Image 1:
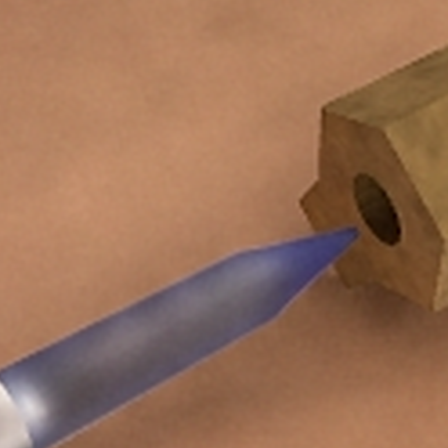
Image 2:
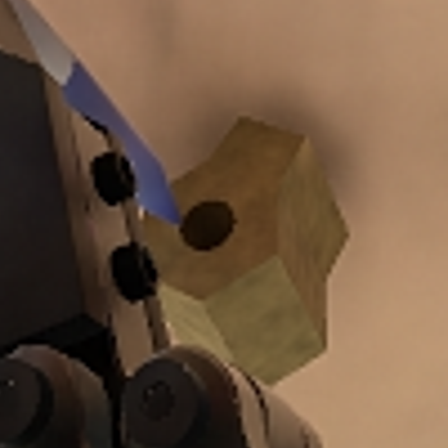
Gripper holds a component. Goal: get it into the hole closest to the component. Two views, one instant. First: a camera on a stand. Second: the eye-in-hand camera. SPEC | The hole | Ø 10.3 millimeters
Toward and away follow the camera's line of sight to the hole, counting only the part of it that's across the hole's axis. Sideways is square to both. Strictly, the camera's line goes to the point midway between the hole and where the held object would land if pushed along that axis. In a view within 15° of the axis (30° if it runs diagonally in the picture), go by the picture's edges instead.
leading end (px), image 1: (355, 231)
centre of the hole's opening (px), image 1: (376, 209)
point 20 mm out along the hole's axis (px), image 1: (244, 279)
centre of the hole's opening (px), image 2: (207, 224)
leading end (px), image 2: (178, 221)
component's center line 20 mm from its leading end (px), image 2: (126, 164)
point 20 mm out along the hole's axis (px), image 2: (168, 155)
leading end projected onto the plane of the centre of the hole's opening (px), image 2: (188, 240)
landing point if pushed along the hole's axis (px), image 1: (392, 212)
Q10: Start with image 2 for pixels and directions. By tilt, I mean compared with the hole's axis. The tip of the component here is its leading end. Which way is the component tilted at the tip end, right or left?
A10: Right
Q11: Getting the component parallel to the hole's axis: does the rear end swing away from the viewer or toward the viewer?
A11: away
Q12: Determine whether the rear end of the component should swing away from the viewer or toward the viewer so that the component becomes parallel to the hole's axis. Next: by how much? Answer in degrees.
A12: 4 degrees away
